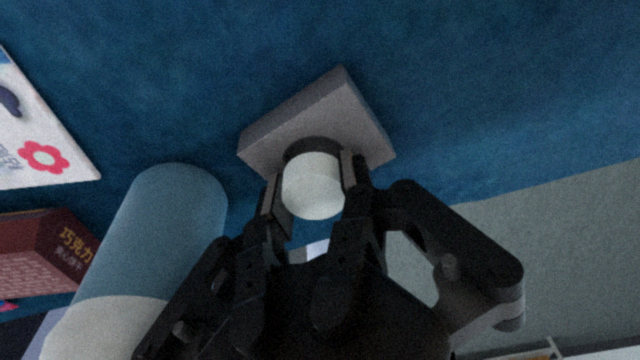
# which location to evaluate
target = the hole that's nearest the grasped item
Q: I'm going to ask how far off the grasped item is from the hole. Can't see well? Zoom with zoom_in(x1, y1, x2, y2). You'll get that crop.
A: zoom_in(240, 90, 360, 210)
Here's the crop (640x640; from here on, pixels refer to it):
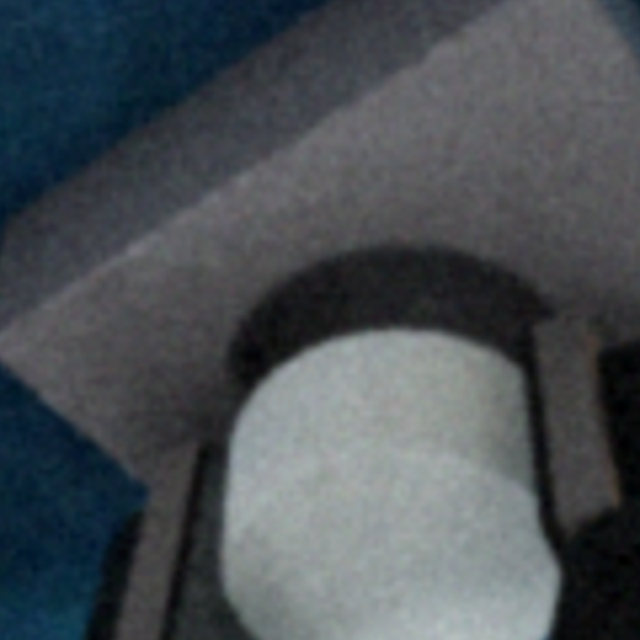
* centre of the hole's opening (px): (397, 386)
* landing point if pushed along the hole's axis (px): (392, 400)
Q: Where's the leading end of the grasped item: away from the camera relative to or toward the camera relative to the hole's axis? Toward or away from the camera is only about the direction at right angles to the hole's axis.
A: away
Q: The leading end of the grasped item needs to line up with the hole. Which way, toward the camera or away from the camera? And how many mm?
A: toward, 2.0 mm
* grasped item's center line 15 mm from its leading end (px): (400, 562)
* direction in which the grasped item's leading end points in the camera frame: [-0.03, -0.66, 0.75]
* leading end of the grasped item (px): (398, 464)
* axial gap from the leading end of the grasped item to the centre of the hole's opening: 10.6 mm
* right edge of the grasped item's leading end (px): (565, 454)
